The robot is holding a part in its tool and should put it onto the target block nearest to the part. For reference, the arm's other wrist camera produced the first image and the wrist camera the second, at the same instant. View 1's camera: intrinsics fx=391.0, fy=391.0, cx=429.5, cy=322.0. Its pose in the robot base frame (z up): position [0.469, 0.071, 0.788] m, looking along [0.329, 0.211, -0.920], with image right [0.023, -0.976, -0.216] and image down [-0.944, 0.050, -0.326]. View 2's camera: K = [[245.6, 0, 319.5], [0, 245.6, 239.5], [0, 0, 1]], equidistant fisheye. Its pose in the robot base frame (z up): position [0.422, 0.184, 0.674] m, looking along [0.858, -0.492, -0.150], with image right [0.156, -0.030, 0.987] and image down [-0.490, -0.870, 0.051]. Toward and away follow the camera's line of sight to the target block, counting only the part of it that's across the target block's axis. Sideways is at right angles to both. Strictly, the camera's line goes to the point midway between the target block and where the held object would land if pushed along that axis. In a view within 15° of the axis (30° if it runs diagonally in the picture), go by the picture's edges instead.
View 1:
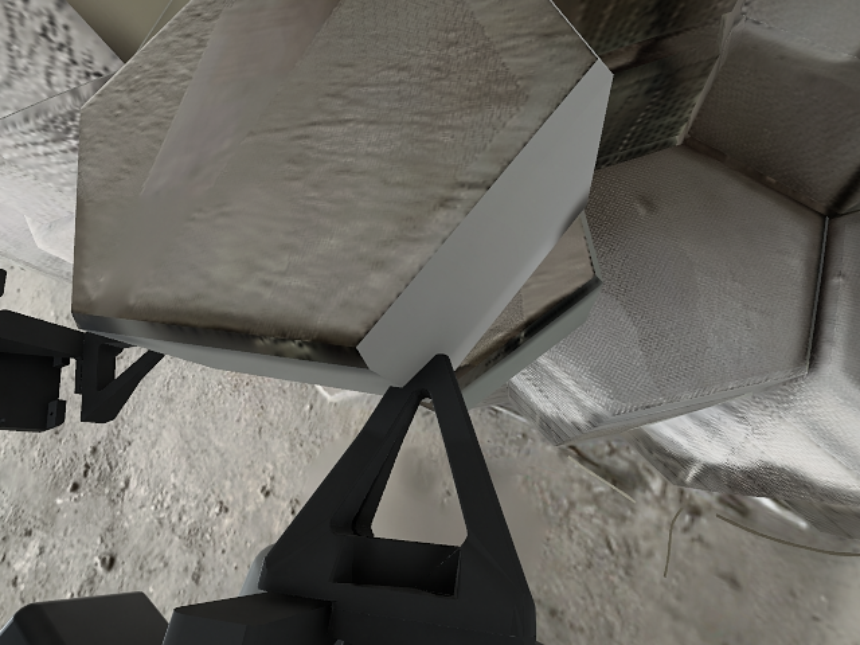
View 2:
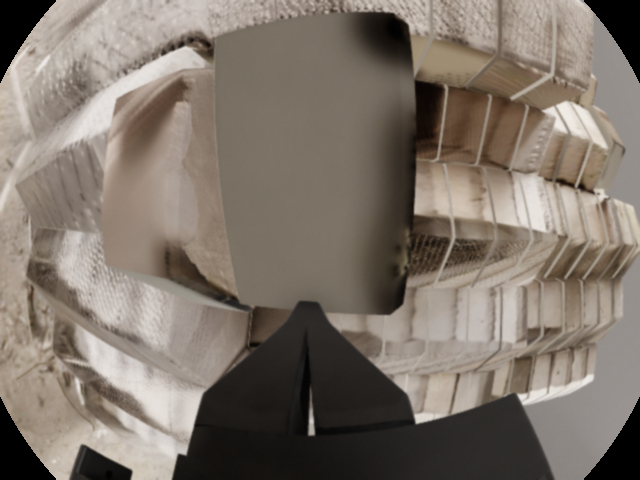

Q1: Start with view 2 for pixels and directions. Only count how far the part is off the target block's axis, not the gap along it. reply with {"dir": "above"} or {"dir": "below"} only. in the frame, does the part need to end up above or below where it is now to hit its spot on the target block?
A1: {"dir": "below"}

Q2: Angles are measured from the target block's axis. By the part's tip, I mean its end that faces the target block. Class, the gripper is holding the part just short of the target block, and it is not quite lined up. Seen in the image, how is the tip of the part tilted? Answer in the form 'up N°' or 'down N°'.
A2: down 2°

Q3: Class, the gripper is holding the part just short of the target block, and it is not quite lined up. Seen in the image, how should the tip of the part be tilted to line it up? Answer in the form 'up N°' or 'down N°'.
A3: up 2°

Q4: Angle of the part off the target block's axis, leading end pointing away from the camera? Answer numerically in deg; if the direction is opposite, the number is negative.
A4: 0

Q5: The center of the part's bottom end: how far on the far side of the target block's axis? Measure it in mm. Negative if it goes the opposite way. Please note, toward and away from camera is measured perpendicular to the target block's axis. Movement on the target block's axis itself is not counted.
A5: -13

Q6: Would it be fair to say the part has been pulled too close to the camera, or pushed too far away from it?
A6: pulled
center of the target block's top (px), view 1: (415, 223)
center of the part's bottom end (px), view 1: (362, 205)
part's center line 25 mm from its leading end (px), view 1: (341, 174)
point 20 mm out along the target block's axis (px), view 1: (406, 204)
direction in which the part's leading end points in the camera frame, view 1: [0.24, 0.33, 0.91]
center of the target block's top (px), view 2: (254, 185)
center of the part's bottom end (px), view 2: (288, 161)
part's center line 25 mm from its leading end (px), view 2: (321, 160)
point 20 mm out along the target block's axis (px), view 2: (277, 184)
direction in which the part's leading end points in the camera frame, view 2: [-0.99, -0.02, 0.16]
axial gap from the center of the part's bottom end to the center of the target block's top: 33 mm
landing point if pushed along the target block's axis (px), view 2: (248, 163)
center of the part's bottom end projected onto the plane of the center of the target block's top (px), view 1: (382, 237)
